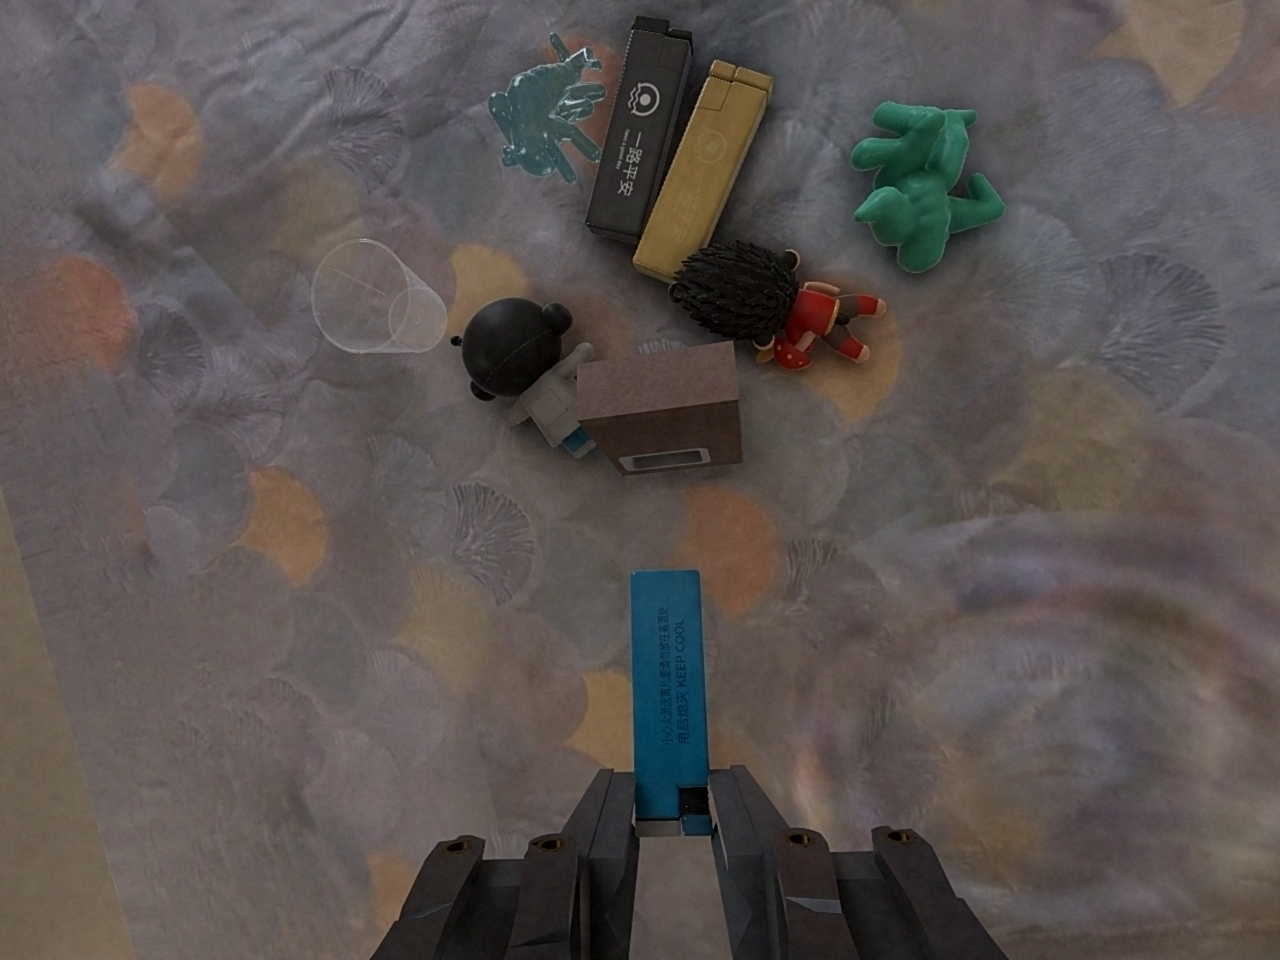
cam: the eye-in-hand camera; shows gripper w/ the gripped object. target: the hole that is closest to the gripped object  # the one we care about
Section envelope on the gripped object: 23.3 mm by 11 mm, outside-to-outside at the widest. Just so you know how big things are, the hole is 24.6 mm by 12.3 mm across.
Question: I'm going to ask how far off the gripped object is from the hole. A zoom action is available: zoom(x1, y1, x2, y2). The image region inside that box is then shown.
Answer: zoom(510, 420, 980, 890)
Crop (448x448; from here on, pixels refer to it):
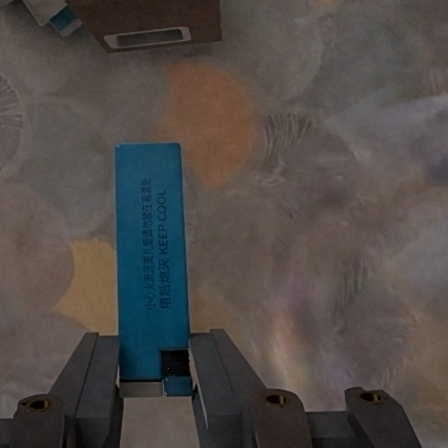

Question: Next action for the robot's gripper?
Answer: Tilt the gripped object's tail end 5° nearer to the camera, pivoting on its leading end. Twist it 9° anticlockwise, as seen from its tail end. Shift the gripped object 2.4 mm to the right and 11.9 mm nearer to the camera. Then guide it straight in.

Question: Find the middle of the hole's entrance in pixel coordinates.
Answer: (147, 38)

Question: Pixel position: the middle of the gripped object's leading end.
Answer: (147, 143)

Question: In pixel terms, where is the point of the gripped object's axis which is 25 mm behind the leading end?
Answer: (150, 216)

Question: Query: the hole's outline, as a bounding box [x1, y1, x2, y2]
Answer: [110, 28, 184, 47]

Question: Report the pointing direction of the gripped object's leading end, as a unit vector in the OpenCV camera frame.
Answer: [-0.03, -0.98, 0.21]

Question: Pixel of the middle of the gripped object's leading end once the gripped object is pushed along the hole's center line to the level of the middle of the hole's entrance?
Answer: (142, 49)

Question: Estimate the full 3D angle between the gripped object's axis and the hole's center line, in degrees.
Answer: 5
